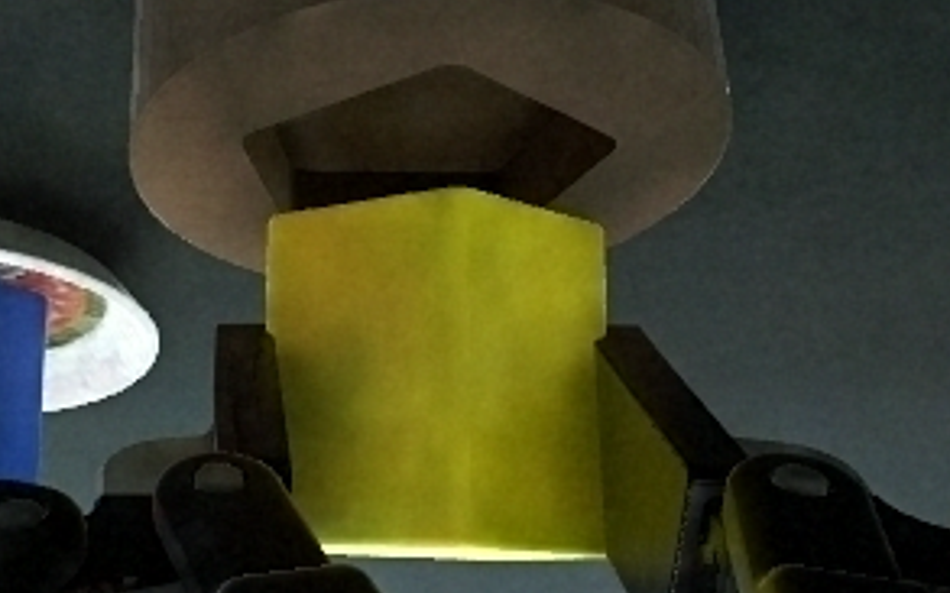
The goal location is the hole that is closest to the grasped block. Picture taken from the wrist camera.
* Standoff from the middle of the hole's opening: 8 mm
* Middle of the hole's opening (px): (419, 170)

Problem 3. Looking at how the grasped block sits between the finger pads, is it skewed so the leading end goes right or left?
Right

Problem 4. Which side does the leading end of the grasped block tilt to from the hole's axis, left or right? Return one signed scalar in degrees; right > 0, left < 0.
2.8

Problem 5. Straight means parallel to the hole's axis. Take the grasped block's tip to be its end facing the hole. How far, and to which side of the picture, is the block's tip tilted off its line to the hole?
2.8° to the right
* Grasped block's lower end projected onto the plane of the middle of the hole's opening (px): (424, 179)
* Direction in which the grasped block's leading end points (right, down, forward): [0.04, -0.98, 0.20]

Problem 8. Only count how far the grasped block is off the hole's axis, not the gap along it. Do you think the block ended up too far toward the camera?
No
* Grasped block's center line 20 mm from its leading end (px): (427, 391)

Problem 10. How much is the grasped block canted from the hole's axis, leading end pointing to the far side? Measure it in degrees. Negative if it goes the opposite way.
-11.7

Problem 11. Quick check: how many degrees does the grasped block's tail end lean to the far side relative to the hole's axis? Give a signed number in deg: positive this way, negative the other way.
11.7
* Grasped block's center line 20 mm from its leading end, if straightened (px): (435, 383)
